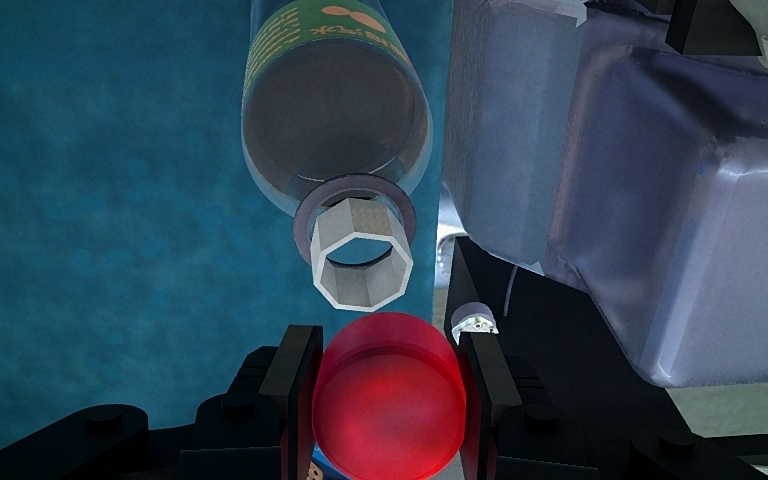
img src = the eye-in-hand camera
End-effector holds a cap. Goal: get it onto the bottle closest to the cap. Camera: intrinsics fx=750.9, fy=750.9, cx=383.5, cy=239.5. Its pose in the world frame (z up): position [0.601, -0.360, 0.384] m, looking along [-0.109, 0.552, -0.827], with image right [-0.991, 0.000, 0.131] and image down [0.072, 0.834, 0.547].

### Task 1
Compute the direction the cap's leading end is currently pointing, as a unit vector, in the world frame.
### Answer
[-0.13, 0.36, -0.92]
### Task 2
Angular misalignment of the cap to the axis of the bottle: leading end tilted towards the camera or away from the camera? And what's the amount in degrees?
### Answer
Away, 22°
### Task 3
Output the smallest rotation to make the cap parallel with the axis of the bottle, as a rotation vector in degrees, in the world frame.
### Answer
[-21, -7, 0]
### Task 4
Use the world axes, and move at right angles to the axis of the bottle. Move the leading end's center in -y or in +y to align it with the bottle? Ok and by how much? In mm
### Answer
-y, 5.3 mm
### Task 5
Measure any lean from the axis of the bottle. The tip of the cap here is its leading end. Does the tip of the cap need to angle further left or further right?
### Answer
Further left
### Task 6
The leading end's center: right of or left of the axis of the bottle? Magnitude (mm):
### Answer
Right, 1.2 mm
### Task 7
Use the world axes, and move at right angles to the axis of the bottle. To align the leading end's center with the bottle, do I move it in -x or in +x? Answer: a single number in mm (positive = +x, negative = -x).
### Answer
2.0
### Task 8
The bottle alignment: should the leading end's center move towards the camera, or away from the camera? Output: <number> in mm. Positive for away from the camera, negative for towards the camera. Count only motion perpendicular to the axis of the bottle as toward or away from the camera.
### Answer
-5.5
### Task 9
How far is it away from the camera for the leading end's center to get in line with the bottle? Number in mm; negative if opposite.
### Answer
-5.5
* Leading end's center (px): [389, 379]
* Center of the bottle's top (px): [363, 273]
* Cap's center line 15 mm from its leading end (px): [389, 410]
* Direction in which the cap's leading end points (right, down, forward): [0.01, -0.22, 0.98]
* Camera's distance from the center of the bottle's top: 18.1 cm
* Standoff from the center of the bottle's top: 31.2 mm
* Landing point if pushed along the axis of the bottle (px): [371, 290]
